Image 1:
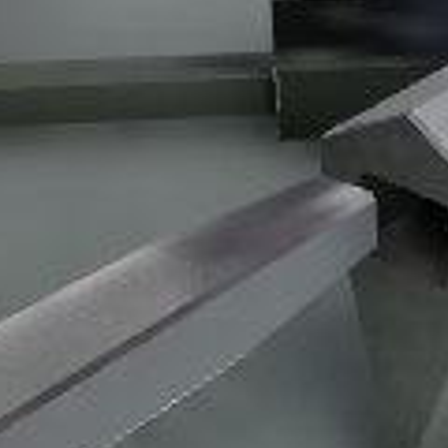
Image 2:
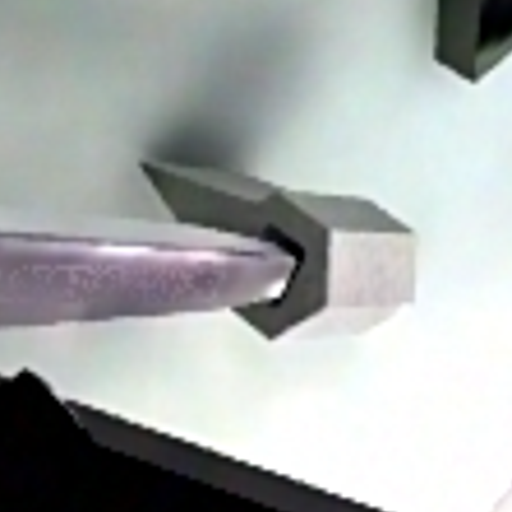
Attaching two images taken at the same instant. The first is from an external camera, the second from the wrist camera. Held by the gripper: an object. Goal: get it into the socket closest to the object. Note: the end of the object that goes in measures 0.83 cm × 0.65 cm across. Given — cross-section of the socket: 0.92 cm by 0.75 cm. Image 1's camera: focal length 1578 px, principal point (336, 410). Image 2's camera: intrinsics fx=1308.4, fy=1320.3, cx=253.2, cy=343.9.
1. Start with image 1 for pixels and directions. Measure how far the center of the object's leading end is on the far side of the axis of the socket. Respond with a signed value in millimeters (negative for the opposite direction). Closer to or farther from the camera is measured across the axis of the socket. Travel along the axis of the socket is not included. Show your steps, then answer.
Image 1: leading end at (347, 211), socket at (403, 230)
Image 2: leading end at (274, 270), socket at (272, 266)
Let g be the gap along the axis, d the offset away from image 1's camera, and s the offset downward in image 1
s ≈ -3.4 mm
In image 1 it looks 2.8 mm out along the axis: 0.75 g + 0.66 d + 0.01 s = 2.8
In image 2 it looks 0.5 mm across the axis (down is positive): -0.98 d + 0.2 s = 0.5
Solving: g = 4.8 mm, d = -1.2 mm
Answer: -1.2
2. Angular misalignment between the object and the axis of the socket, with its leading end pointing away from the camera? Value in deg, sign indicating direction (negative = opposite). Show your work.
If it were straight, the object would be seen about 50° from end-on
It's seen about 50° from end-on
Its tail end leans 50 - 50 = 0°
Answer: 0
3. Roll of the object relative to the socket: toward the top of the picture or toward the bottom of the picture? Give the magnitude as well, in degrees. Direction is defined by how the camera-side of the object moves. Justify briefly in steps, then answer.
Across its leading end, its midline runs from (345, 181) to (348, 240)
Matched to the socket, that would run from (347, 182) to (347, 239)
So it's rolled about 4° toward the top of the picture
Answer: Up, 4 degrees
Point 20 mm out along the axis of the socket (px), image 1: (219, 346)
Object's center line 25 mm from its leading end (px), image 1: (91, 362)
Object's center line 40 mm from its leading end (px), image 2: (62, 268)
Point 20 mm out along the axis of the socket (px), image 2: (180, 265)
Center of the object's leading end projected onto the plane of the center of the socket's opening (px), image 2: (295, 270)
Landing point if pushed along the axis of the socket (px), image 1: (389, 185)
